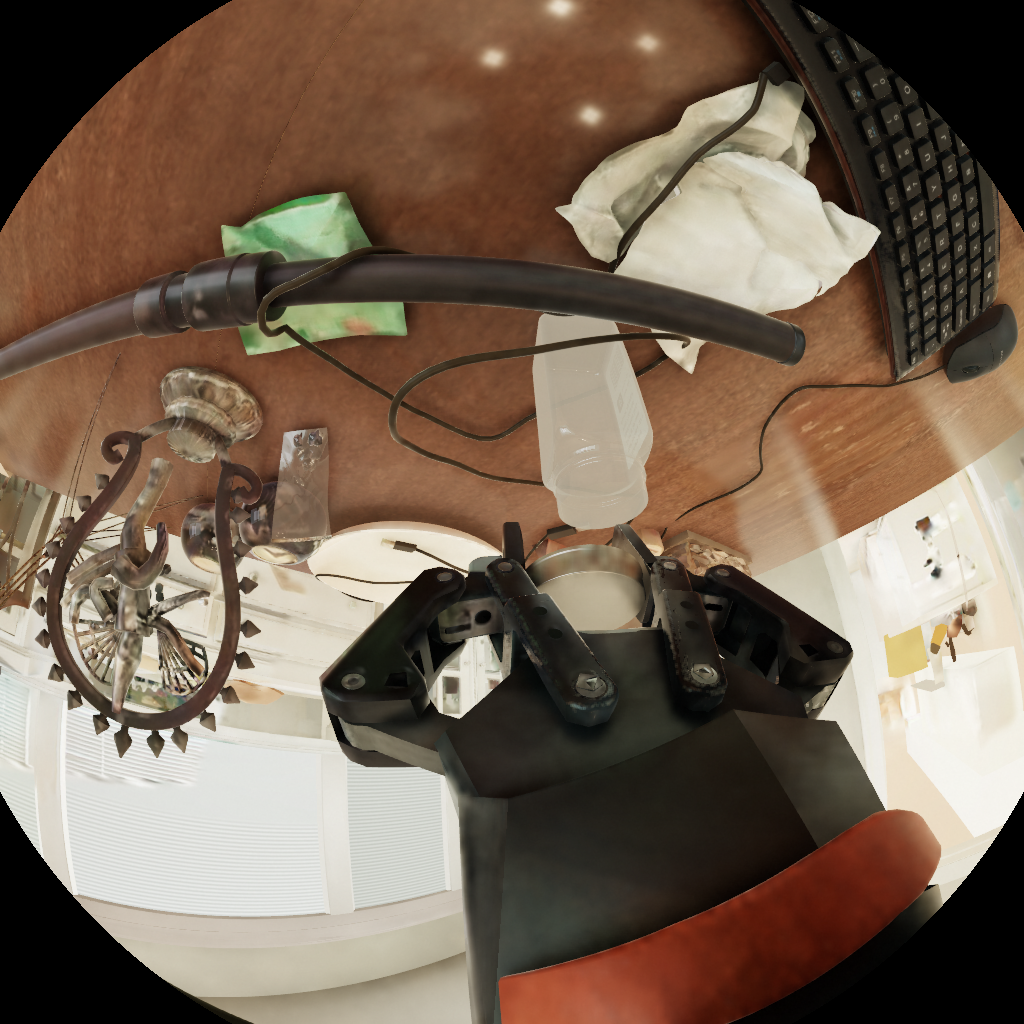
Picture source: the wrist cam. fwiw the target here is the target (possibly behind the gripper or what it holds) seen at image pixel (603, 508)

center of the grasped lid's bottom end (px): [580, 584]
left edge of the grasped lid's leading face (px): [518, 594]
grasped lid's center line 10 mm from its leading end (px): [583, 607]
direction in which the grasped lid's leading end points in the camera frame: [-0.01, -0.70, 0.71]
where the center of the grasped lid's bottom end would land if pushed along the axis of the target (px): [570, 510]
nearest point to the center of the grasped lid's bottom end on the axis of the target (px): [616, 581]
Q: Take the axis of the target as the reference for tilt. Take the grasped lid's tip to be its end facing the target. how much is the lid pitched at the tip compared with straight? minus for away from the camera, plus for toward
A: -15°
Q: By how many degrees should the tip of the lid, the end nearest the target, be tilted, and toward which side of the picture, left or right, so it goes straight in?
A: 2° to the right
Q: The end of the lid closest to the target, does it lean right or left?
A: It leans left.
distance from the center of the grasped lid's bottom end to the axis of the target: 13.3 mm
